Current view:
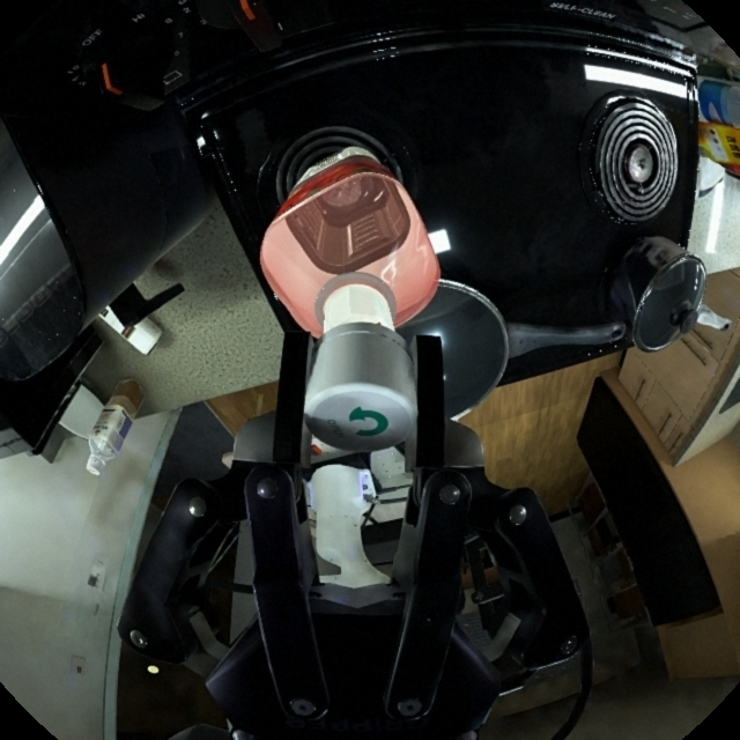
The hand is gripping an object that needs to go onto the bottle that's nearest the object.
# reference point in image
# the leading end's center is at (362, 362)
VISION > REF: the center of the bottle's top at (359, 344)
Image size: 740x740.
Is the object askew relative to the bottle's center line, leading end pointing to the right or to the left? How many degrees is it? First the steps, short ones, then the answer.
Leading end at (362, 362)
20 mm back along its center line: (360, 415)
If it were straight, that would be at (366, 411)
The difference has a component of 5.9 px to the left
At about 3.8 px/mm, that's 5.9 / 3.8 = 1.6 mm
Its back end leans asin(1.6 / 20) = 5° that way, so its leading end points to the right
So: 5 degrees right
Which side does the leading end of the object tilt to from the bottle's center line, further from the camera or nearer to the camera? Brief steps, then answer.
If it were straight, the object would be seen about 40° from end-on
It's seen about 44° from end-on
Its back end leans 44 - 40 = 4° further from the camera, so its leading end points nearer to the camera
So: Nearer
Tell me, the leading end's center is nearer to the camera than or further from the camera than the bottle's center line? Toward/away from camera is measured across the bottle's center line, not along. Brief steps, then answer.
Leading end at (362, 362), bottle at (359, 344)
Gap along the axis ≈ 14.9 mm
Pushed straight on, it lands at (359, 335)
Its miss has a component of 9.4 px nearer to the camera
Scale that way ≈ 2.35 px/mm
Offset = 9.4 / 2.35 = 4.0 mm
So: Nearer
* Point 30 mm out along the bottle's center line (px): (365, 408)
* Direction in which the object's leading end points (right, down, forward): [0.00, -0.71, 0.71]
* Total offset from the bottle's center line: 4.0 mm
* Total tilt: 6 degrees
